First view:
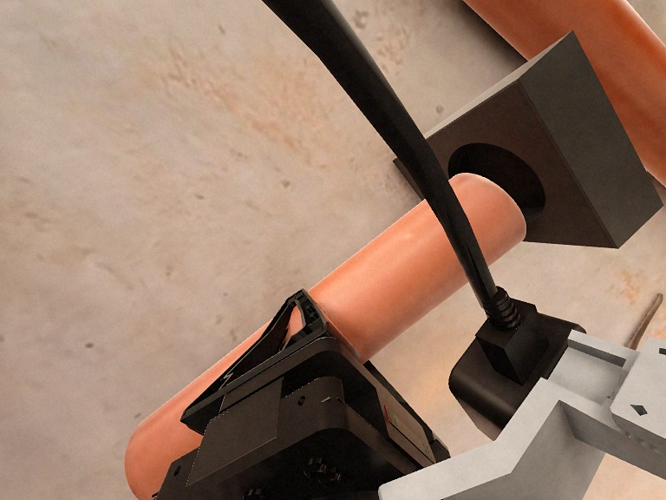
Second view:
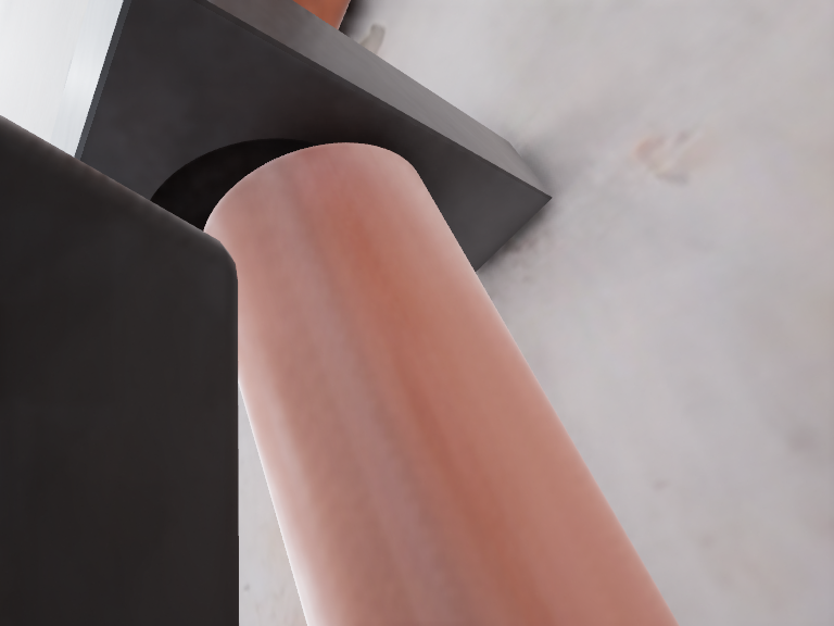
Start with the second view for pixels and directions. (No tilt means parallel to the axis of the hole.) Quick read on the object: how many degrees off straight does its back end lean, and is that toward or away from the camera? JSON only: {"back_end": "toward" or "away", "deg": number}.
{"back_end": "away", "deg": 4.8}
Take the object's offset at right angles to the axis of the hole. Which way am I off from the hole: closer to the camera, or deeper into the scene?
Closer to the camera.
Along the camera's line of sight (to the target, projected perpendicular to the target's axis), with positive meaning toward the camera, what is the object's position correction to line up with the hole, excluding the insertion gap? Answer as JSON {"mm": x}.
{"mm": -4}
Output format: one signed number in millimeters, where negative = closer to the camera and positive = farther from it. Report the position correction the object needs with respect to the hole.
4
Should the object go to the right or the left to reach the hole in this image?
The left
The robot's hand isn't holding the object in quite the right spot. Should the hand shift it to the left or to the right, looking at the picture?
It should shift it to the left.
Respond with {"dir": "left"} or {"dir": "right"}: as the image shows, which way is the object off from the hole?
{"dir": "right"}
